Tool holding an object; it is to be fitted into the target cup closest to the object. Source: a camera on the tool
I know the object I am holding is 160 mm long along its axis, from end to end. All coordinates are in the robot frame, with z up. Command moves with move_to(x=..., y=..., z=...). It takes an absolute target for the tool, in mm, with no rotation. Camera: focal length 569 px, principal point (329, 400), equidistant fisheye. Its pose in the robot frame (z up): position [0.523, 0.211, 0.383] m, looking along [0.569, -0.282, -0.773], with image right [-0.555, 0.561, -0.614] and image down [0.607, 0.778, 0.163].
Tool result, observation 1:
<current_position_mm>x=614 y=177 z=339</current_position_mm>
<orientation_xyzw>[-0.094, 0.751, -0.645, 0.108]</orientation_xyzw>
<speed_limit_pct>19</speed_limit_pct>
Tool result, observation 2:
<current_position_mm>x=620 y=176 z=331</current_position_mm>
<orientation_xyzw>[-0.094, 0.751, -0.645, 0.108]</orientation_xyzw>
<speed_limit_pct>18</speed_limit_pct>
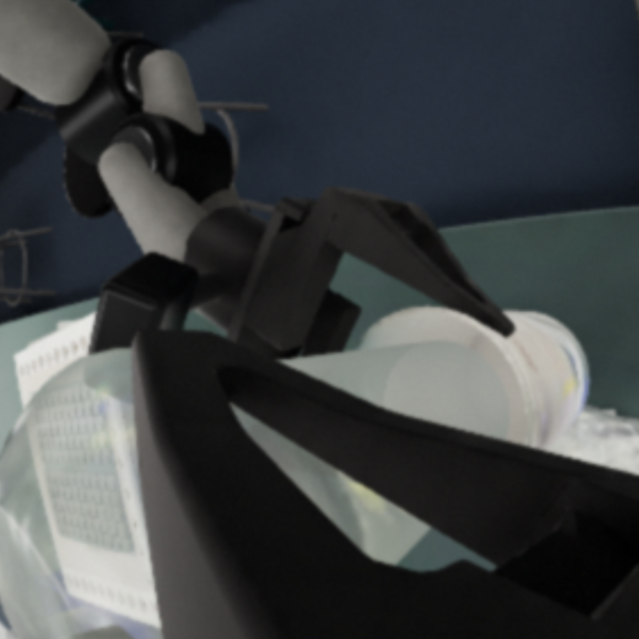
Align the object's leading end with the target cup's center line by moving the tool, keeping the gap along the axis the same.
move_to(x=632, y=173, z=331)
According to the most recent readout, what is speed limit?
18%
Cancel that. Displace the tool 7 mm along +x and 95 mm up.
move_to(x=627, y=176, z=426)
